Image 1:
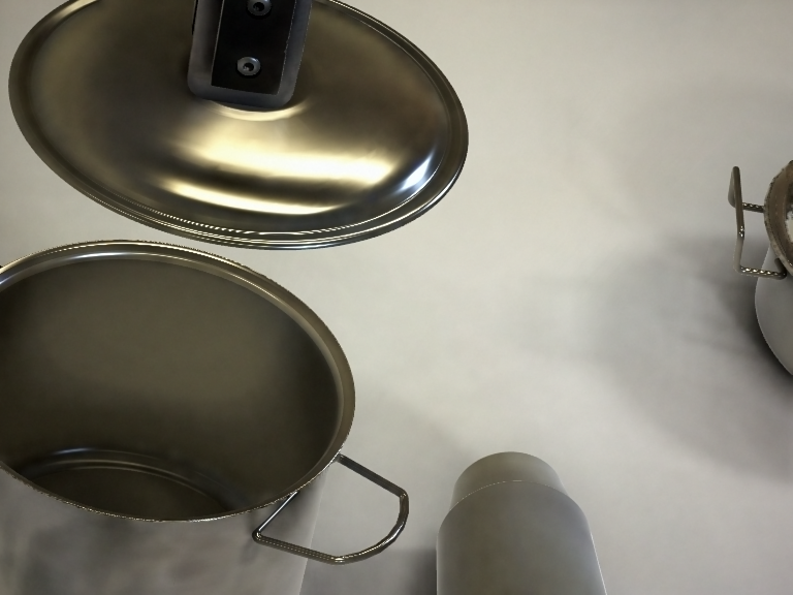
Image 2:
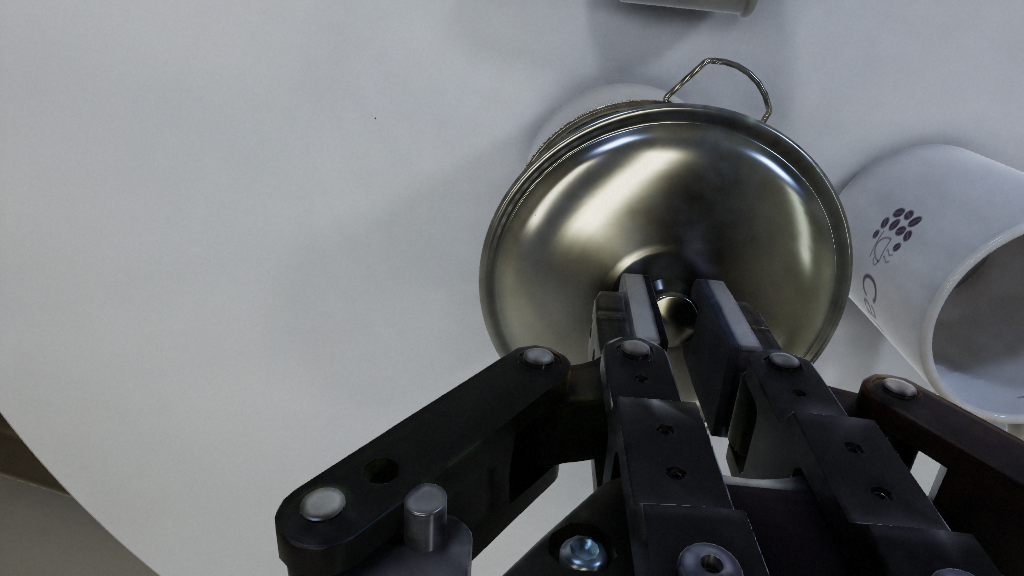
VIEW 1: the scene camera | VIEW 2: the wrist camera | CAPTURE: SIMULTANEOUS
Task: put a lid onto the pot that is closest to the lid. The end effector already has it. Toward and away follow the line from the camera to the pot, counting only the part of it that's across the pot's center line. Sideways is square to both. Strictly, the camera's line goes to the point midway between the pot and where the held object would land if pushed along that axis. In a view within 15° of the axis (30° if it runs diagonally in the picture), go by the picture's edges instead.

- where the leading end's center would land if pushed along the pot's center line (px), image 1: (193, 370)

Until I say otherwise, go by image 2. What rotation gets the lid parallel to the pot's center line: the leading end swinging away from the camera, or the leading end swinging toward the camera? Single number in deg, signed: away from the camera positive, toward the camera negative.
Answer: 0
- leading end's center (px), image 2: (660, 289)
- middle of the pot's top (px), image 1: (149, 372)
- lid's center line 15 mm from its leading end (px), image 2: (668, 315)
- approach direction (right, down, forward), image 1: [-0.18, 0.76, 0.63]

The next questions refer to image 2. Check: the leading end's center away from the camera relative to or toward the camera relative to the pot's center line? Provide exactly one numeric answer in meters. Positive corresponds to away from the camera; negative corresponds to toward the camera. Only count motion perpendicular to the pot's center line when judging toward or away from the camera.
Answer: -0.010
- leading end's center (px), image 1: (241, 104)

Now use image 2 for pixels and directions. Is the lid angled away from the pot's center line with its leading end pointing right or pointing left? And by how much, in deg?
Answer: right, 1 degree
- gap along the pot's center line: 0.075 m
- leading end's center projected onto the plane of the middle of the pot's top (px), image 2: (631, 203)
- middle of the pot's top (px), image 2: (634, 229)
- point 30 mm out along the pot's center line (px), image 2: (644, 259)
